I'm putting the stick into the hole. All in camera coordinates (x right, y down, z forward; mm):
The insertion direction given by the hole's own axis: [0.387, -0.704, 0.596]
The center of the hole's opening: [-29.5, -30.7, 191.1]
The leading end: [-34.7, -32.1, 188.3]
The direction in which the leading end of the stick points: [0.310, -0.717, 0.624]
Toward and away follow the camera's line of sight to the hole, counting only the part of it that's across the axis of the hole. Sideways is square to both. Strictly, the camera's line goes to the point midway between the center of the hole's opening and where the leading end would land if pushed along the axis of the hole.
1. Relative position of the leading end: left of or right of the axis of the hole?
left
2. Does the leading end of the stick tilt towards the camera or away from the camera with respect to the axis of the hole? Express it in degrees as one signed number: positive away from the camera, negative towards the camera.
+3
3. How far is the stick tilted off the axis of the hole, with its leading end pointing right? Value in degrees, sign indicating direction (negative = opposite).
-3
